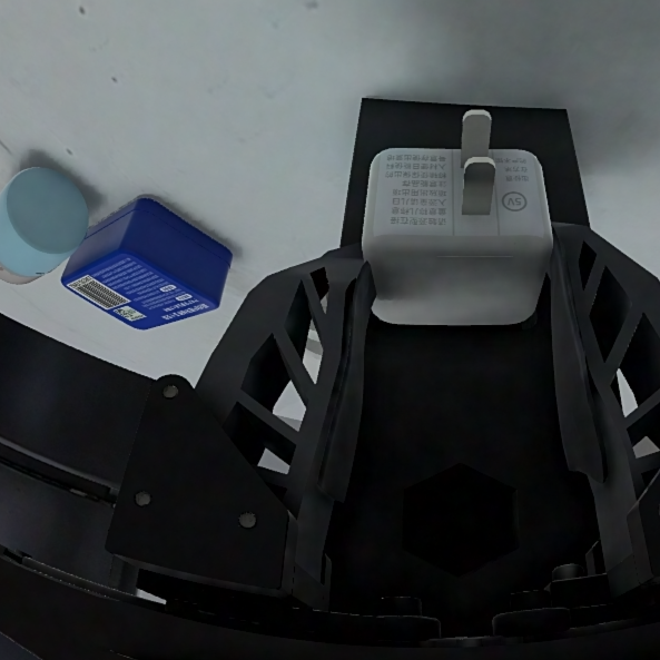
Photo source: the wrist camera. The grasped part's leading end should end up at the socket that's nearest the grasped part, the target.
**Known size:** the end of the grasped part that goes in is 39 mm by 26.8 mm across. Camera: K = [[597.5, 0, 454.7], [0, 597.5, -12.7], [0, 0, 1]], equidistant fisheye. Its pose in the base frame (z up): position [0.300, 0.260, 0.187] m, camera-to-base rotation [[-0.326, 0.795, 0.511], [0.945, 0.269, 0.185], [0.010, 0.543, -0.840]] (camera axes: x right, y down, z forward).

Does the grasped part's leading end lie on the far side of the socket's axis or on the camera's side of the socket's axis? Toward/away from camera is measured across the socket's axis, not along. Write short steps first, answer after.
Leading end at [452, 283], socket at [458, 281]
Gap along the axis ≈ 4.3 mm
Pushed straight in, it lands at [450, 291]
Its miss has a component of 10.7 px towards the camera
Scale that way ≈ 3.24 px/mm
Offset = 10.7 / 3.24 = 3.3 mm
Answer: Camera's side

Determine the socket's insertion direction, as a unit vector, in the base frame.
[0.97, 0.24, 0.00]

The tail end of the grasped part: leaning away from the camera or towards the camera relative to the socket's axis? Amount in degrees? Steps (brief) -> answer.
If it were straight, the grasped part would be seen about 29° from end-on
It's seen about 31° from end-on
Its tail end leans 31 - 29 = 2° away from the camera, so its leading end points towards the camera
Answer: 2 degrees away

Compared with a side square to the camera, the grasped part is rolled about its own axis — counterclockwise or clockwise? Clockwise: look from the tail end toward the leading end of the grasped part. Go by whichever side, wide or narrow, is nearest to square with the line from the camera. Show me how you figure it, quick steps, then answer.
Across its leading end, its midline runs from [384, 282] to [519, 283]
Square to the camera, that would run from [385, 278] to [519, 286]
So it's rolled about 4° counterclockwise
Answer: Counterclockwise

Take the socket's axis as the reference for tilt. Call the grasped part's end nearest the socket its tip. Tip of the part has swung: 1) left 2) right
2

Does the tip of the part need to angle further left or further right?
Further left

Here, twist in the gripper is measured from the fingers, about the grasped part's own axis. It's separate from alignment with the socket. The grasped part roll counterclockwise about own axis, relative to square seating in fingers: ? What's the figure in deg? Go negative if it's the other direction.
-1
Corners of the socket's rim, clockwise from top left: [384, 234], [529, 240], [538, 329], [377, 324]
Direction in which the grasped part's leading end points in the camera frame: [-0.04, 0.86, 0.51]
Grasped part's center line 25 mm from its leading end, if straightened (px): [461, 231]
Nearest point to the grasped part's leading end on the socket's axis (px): [459, 274]
